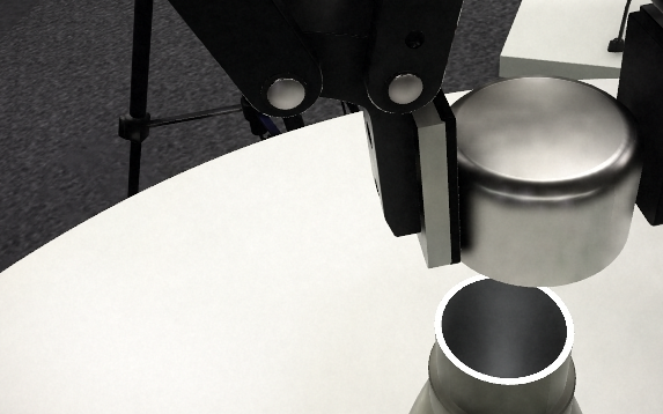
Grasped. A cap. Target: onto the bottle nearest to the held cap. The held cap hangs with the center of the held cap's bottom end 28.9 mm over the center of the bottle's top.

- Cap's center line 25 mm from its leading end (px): [535, 129]
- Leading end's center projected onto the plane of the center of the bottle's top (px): [522, 303]
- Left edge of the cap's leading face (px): [438, 214]
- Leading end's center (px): [529, 220]
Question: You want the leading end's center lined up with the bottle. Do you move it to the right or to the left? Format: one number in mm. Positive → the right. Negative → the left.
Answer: -4.2
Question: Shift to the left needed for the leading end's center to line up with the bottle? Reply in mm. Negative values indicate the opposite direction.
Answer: 4.2
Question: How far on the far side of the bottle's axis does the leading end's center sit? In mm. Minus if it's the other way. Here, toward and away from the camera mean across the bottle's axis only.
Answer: 6.9
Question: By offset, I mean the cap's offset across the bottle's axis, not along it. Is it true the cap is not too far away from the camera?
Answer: No
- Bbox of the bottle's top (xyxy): [434, 272, 574, 384]
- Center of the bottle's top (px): [502, 324]
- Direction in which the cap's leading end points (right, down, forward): [0.15, 0.73, 0.67]
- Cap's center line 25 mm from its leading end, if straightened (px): [537, 130]
